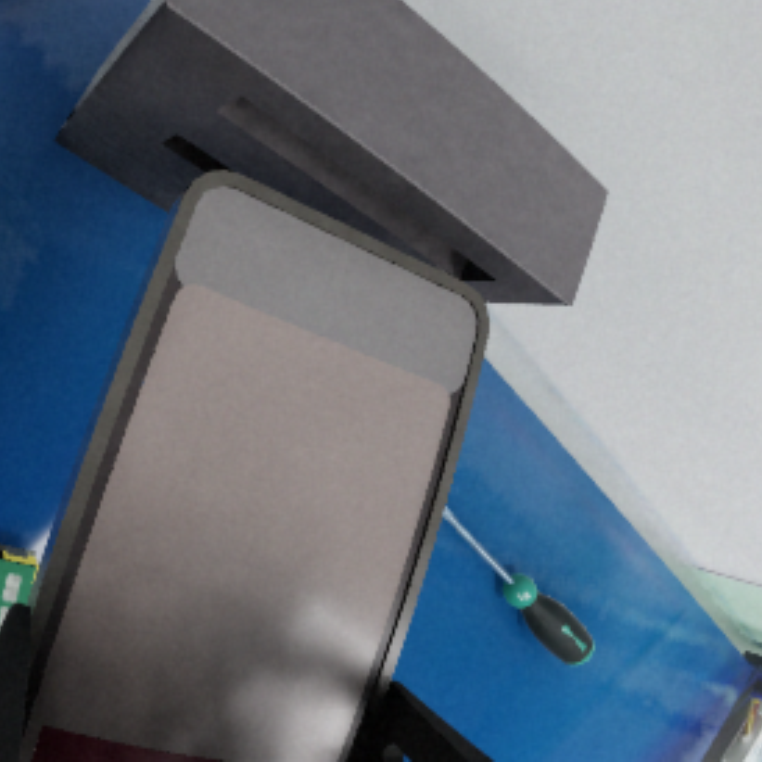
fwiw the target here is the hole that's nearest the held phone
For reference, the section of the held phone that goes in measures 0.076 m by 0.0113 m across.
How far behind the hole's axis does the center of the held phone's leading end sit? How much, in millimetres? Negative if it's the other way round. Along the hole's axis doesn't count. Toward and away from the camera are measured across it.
-8
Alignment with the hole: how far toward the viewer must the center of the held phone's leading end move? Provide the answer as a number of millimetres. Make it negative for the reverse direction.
-8
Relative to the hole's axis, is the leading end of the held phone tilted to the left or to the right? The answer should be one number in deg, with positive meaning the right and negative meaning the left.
-7.9
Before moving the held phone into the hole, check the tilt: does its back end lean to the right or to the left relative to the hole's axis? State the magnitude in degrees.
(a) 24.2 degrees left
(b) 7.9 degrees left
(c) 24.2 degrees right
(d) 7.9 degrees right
d
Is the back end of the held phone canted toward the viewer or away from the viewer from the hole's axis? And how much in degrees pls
Toward, 4.2 degrees
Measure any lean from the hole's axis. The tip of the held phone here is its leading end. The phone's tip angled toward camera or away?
away
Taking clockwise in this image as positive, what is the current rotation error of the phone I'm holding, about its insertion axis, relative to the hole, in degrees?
-7.0°
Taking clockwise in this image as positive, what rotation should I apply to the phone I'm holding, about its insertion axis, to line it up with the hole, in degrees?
+7.0°
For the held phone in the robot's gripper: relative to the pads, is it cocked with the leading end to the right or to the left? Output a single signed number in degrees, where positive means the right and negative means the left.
0.0
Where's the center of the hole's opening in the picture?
(365, 200)
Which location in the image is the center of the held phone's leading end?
(350, 238)
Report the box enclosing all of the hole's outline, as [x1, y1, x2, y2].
[215, 95, 497, 280]
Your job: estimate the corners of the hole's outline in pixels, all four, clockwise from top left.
(215, 111), (241, 95), (497, 280), (458, 280)
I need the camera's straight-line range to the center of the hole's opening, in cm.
16.3 cm
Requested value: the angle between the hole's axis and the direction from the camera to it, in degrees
69.3 degrees
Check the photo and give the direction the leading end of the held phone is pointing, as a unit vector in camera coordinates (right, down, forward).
[0.30, -0.89, 0.35]
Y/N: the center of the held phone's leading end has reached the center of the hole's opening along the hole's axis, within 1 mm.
No
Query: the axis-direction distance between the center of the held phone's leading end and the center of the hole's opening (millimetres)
12 mm
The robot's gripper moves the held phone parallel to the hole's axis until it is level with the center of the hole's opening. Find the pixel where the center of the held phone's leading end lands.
(372, 190)
